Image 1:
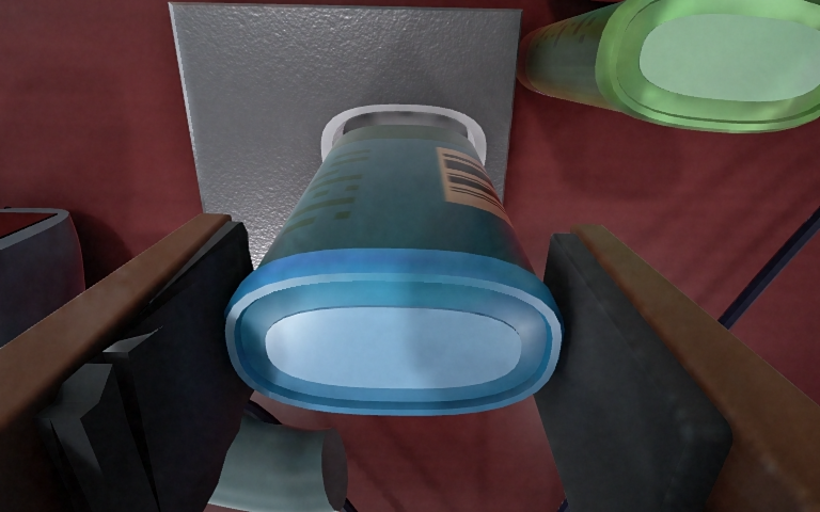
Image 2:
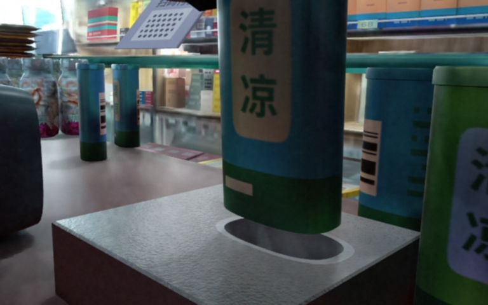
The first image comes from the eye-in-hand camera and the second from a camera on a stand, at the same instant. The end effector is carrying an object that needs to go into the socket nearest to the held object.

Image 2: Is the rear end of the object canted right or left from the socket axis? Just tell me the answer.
left
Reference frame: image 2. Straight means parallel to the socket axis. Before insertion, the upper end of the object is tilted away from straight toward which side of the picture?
Left
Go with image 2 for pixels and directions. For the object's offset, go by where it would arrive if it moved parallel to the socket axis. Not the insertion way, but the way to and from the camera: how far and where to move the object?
1.6 mm farther from the camera
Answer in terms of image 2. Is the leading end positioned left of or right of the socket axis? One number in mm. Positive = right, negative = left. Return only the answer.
-0.8
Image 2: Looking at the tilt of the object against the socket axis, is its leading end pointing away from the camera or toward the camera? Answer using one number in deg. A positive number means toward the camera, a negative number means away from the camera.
-4
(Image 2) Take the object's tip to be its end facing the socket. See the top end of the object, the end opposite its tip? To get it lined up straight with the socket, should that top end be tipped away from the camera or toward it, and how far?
Away from the camera, 4 degrees.
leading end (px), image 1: [404, 164]
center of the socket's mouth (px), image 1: [403, 152]
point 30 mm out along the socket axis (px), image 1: [399, 177]
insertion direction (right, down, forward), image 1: [0.02, -0.39, 0.92]
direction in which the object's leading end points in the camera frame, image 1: [0.00, -0.46, 0.89]
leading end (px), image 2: [279, 211]
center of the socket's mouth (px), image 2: [280, 236]
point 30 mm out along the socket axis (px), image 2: [284, 139]
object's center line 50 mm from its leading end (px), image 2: [278, 40]
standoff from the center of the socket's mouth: 8.3 mm
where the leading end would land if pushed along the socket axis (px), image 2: [278, 237]
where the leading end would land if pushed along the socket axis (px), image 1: [404, 158]
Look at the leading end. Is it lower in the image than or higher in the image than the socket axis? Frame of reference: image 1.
lower
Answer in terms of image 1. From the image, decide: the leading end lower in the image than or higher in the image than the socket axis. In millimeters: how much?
lower, 1.8 mm
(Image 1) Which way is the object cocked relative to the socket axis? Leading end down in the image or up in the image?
up
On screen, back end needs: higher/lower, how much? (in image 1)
Higher, 4°
